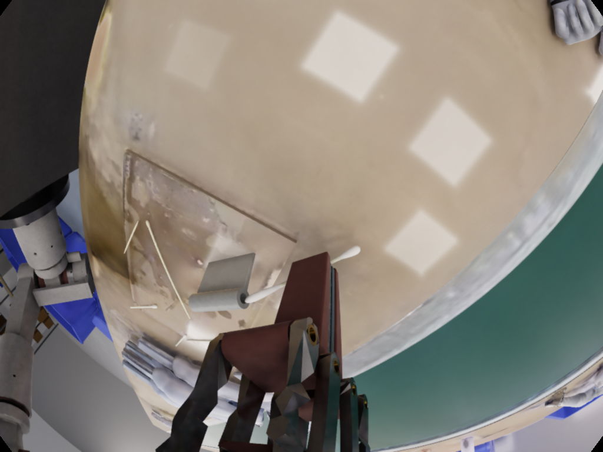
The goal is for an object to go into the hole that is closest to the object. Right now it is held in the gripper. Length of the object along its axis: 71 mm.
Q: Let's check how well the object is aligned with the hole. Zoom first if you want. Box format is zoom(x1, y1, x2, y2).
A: zoom(200, 250, 300, 350)
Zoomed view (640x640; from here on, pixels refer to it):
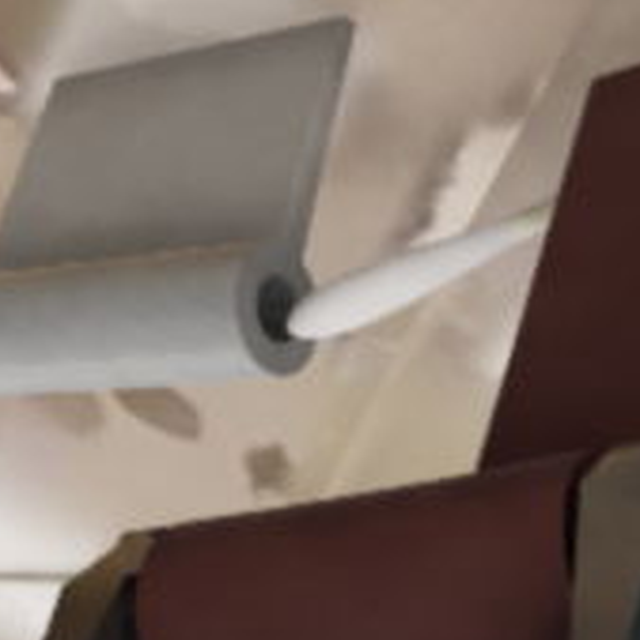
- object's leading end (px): (289,327)
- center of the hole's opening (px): (278,309)
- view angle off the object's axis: 69°

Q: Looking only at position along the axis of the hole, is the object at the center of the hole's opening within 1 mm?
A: yes
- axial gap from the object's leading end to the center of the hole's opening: 0 mm
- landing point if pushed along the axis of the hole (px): (286,328)

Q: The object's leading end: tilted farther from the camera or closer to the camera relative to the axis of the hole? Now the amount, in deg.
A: closer, 15°

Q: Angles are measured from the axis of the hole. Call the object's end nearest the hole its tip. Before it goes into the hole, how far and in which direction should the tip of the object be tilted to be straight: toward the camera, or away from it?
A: 15° away from the camera

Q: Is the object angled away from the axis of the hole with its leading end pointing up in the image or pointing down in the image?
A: down

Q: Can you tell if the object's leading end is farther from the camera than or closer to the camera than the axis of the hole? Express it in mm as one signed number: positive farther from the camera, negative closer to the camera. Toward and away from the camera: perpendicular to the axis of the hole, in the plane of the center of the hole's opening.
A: 1

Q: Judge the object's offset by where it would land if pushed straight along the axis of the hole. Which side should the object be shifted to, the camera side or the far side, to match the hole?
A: The camera side, 1 mm.

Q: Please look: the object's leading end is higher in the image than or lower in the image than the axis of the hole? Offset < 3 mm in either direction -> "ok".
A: ok

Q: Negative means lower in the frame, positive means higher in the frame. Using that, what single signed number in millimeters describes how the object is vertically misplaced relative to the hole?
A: -2 mm
